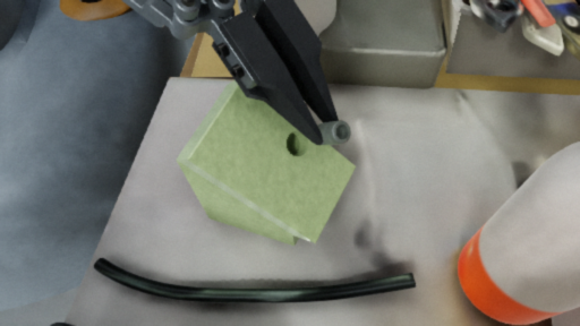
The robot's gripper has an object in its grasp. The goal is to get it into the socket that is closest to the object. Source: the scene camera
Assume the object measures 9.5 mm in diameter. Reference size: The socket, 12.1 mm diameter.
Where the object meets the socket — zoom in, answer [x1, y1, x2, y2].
[240, 70, 360, 190]
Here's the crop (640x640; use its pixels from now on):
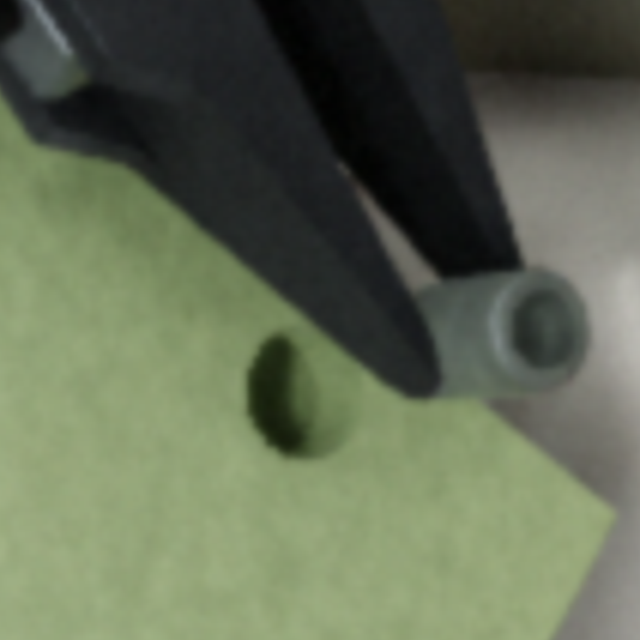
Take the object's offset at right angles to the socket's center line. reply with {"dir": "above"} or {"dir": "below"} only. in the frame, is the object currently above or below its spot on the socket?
{"dir": "above"}
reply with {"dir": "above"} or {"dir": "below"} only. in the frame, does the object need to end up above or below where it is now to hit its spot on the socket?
{"dir": "below"}
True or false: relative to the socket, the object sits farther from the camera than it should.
True
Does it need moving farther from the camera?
No.
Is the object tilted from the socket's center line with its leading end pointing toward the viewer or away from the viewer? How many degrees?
1 degree toward
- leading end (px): (436, 342)
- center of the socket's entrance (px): (306, 392)
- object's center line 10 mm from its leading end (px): (508, 334)
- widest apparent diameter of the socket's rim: 136 px
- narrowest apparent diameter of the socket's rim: 118 px
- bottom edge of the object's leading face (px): (442, 400)
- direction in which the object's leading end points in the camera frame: [-0.47, -0.01, 0.88]
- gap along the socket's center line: 18.7 mm
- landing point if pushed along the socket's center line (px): (324, 356)
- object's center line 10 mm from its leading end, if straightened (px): (507, 333)
